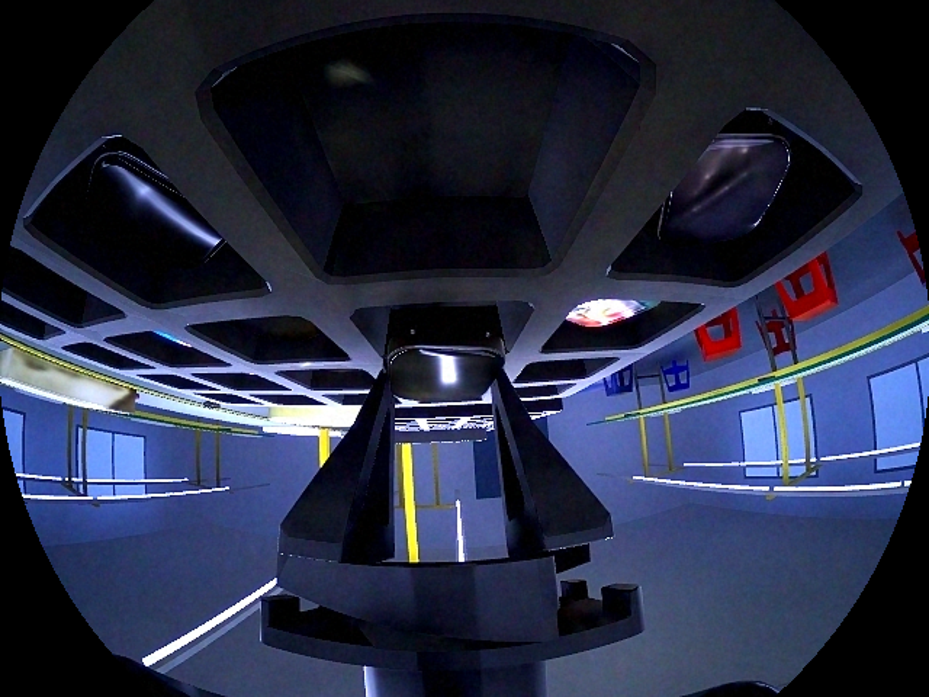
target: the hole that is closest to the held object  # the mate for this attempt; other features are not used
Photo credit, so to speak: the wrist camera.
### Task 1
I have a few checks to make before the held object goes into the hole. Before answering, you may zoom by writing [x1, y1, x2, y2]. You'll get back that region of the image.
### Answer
[280, 100, 660, 480]
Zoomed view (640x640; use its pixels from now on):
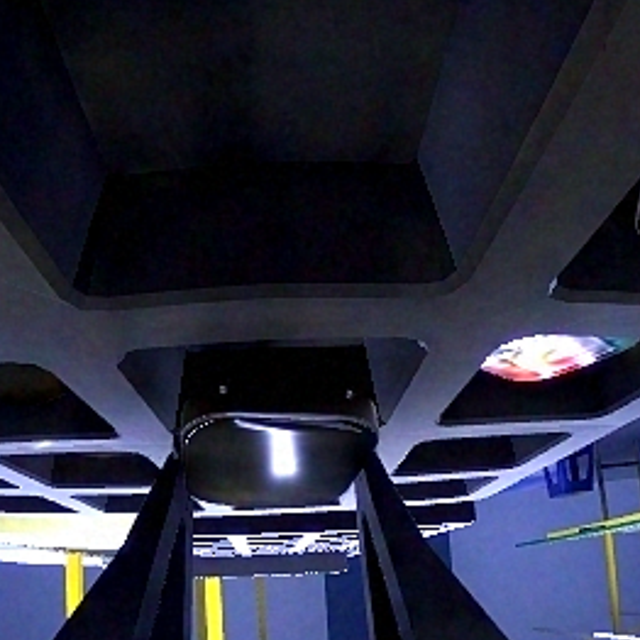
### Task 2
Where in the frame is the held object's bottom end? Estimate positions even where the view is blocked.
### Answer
(272, 425)
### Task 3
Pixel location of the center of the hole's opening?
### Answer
(274, 398)
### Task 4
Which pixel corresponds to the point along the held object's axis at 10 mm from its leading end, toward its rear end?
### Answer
(273, 465)
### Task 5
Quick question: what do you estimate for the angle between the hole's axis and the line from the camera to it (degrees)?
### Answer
71
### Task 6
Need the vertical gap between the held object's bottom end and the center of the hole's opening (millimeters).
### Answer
7
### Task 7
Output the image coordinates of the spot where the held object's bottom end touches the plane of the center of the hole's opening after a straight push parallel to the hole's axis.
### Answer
(271, 398)
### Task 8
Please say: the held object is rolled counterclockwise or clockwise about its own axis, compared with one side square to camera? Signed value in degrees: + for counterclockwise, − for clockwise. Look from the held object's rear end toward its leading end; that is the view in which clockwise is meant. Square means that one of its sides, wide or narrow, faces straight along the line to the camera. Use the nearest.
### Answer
-8
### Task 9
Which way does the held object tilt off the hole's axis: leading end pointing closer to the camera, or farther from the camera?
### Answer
farther
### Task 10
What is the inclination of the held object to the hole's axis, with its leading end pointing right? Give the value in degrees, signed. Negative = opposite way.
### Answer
0
